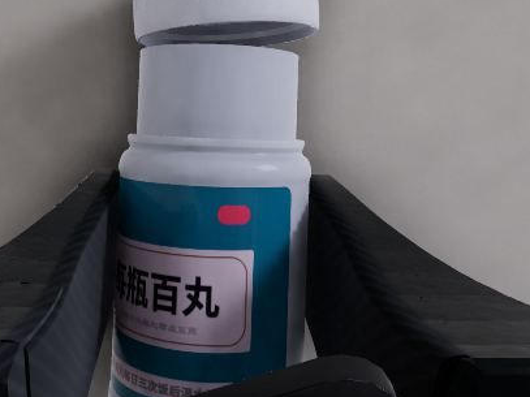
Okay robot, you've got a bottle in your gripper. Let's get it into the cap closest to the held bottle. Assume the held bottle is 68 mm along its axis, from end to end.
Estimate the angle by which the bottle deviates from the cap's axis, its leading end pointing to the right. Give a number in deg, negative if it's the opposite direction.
5

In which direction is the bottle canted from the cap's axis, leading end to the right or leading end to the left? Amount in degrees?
Right, 5°

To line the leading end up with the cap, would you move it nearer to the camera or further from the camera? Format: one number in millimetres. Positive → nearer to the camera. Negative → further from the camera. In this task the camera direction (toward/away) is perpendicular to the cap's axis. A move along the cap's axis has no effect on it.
0.1

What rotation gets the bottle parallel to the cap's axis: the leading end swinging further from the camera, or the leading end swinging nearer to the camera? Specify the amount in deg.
0°

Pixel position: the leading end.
[219, 54]

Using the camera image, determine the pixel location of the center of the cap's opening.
[227, 37]

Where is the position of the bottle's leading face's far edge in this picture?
[220, 62]

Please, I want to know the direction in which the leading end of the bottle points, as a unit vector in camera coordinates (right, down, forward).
[0.04, -1.00, 0.04]

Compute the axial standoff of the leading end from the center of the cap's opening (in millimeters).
3.3 mm

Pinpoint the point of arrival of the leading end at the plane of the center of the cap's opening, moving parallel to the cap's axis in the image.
[218, 37]

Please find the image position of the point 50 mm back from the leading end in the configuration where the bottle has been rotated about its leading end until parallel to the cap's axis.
[234, 316]
